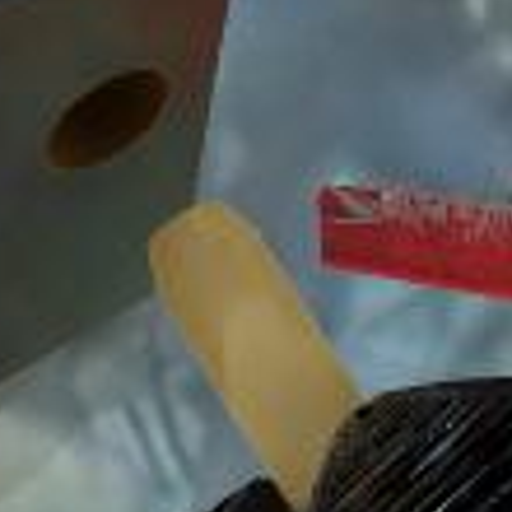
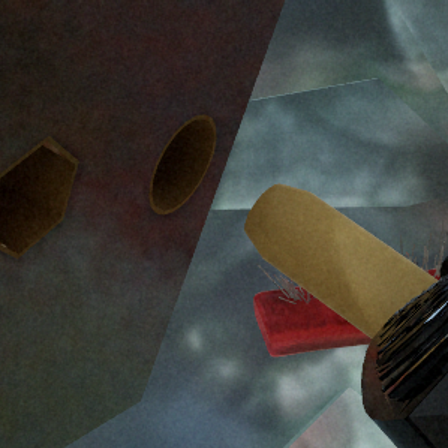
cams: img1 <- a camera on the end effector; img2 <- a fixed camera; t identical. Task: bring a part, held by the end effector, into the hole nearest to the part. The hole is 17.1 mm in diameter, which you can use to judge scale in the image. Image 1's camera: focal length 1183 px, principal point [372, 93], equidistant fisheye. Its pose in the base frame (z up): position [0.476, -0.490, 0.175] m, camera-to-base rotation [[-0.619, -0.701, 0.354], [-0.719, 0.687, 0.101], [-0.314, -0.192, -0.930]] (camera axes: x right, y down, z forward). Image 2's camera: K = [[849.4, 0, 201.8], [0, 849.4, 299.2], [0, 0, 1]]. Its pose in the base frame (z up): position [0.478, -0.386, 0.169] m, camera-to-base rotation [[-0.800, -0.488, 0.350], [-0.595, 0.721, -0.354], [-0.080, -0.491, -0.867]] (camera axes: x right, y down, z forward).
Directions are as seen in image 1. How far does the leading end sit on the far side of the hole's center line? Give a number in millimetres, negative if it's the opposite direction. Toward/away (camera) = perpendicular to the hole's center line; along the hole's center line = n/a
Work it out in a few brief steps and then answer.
Image 1: leading end at [186, 226], hole at [109, 121]
Image 2: leading end at [264, 209], hole at [183, 165]
Let g be the gap along the axis, d the offset away from image 1's camera, and s the offset to the right in image 1
s ≈ -0.2 mm
In image 1 it looks 14.7 mm out along the axis: 0.89 g + 0.47 d = 14.7
In image 2 it looks 0.0 mm across the axis (down is positive): 0.74 d - 0.67 s = 0.0
Solving: g = 16.6 mm, d = -0.2 mm
Final answer: -0.2
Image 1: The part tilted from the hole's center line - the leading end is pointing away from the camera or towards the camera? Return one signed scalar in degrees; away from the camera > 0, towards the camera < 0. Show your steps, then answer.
If it were straight, the part would be seen about 69° from end-on
It's seen about 72° from end-on
Its back end leans 72 - 69 = 3° away from the camera, so its leading end points towards the camera
Final answer: -3
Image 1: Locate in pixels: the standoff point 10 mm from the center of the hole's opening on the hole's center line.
[155, 182]
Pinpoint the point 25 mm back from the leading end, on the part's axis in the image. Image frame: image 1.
[302, 413]
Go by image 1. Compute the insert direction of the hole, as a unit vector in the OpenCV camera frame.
[-0.62, -0.70, 0.35]
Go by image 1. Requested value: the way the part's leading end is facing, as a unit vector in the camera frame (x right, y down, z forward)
[-0.54, -0.78, 0.32]
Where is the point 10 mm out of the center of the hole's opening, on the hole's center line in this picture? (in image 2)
[231, 191]
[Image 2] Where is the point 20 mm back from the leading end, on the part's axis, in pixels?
[362, 279]
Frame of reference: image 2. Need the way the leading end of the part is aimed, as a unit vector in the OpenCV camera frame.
[-0.73, -0.58, 0.37]
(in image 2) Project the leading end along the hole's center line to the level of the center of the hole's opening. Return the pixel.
[183, 165]
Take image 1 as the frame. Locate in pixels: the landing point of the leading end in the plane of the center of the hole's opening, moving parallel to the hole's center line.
[107, 121]
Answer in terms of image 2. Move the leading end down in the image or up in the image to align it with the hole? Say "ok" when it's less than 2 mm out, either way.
ok
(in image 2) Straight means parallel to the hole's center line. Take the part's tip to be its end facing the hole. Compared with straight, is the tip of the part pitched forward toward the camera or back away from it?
The tip is pitched back away from the camera.
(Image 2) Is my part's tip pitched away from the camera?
Yes.
